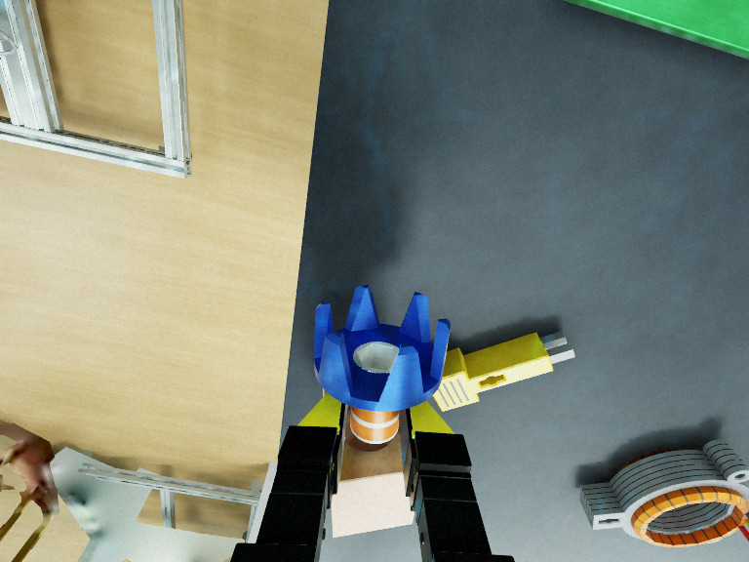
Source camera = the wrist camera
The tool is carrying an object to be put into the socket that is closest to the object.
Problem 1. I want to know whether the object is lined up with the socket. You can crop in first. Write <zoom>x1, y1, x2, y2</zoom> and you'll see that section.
<zoom>250, 270, 480, 500</zoom>
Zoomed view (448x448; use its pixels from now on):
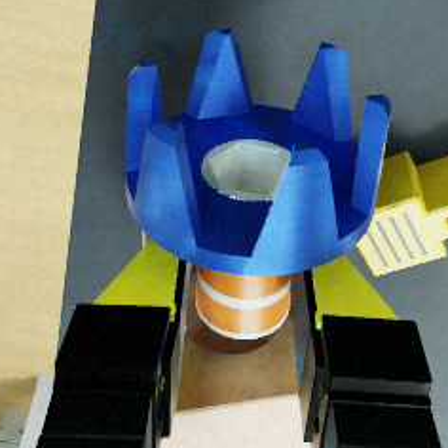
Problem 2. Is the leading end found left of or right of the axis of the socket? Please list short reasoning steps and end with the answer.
Leading end at [242, 301], socket at [231, 304]
Gap along the axis ≈ 4.3 mm
Pushed straight in, it lands at [241, 312]
Its miss has a component of 11.2 px right
Scale that way ≈ 3.83 px/mm
Offset = 11.2 / 3.83 = 2.9 mm
Answer: Right
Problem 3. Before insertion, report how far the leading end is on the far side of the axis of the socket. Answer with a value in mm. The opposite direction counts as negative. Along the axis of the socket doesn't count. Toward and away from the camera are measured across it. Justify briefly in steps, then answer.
Leading end at [242, 301], socket at [231, 304]
Gap along the axis ≈ 4.3 mm
Pushed straight in, it lands at [241, 312]
Its miss has a component of 7.0 px toward the camera
Scale that way ≈ 3.36 px/mm
Offset = 7.0 / 3.36 = 2.1 mm
Answer: -2.1
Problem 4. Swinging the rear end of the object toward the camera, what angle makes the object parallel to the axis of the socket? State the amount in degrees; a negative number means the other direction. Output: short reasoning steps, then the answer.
If it were straight, the object would be seen about 36° from end-on
It's seen about 44° from end-on
Its rear end leans 44 - 36 = 8° away from the camera, so its leading end points toward the camera
Answer: 8
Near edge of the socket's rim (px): [227, 354]
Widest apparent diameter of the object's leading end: 94 px
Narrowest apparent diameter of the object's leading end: 72 px
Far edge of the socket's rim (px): [234, 260]
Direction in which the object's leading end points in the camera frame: [-0.05, 0.91, 0.41]
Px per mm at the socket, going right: 3.8
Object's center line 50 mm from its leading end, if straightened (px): [252, 155]
